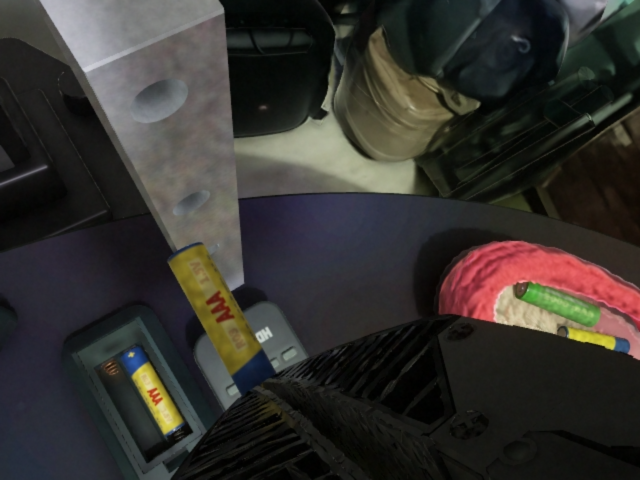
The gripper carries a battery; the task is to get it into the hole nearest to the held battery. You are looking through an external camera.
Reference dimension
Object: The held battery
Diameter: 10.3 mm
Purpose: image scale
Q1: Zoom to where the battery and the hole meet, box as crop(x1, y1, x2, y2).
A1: crop(30, 100, 280, 350)
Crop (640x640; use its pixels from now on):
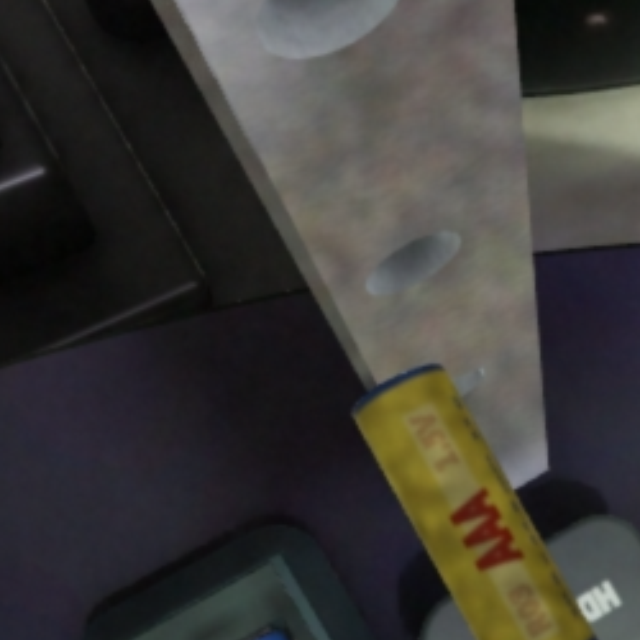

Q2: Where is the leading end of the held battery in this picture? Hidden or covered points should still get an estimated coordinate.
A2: x=395, y=386

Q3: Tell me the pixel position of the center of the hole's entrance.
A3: x=414, y=263

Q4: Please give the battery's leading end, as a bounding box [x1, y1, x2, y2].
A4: [348, 360, 441, 412]

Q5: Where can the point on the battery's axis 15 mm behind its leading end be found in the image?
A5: x=466, y=512

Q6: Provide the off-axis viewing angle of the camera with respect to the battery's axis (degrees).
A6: 77

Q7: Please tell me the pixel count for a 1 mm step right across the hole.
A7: 9.3

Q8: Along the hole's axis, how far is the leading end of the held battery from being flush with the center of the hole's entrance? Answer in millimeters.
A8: 12 mm

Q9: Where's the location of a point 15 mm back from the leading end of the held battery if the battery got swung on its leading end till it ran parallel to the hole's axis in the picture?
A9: x=470, y=507

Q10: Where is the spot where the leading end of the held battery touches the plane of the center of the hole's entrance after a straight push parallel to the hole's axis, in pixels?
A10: x=337, y=290

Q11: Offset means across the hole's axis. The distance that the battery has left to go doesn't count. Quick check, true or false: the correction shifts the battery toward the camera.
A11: False

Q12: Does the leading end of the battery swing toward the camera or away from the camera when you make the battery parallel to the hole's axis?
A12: Away

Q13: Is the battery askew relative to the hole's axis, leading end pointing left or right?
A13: Right

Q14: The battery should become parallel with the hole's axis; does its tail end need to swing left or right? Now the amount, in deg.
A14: 2° right
